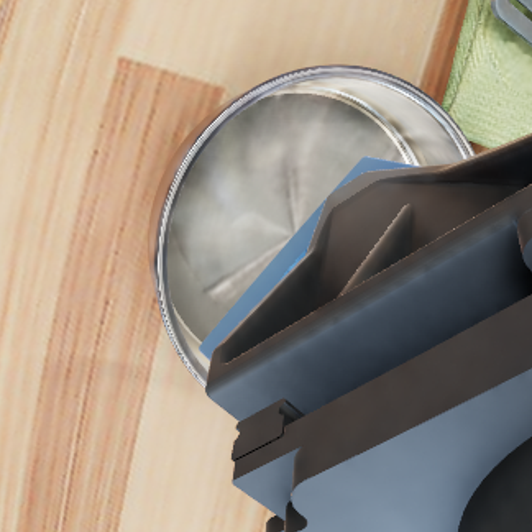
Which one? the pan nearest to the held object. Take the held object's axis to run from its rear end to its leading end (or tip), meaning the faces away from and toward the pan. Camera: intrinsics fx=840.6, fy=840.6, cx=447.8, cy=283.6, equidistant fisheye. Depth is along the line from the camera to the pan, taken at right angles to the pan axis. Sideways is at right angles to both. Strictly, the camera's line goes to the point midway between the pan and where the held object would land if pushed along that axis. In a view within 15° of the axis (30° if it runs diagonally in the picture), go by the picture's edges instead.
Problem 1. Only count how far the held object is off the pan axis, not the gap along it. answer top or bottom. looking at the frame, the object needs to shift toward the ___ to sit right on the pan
top

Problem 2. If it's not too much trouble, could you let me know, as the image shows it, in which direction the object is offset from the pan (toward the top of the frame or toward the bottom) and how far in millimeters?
Toward the bottom of the frame, 9.7 mm

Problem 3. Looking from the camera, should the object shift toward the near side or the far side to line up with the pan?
Far side
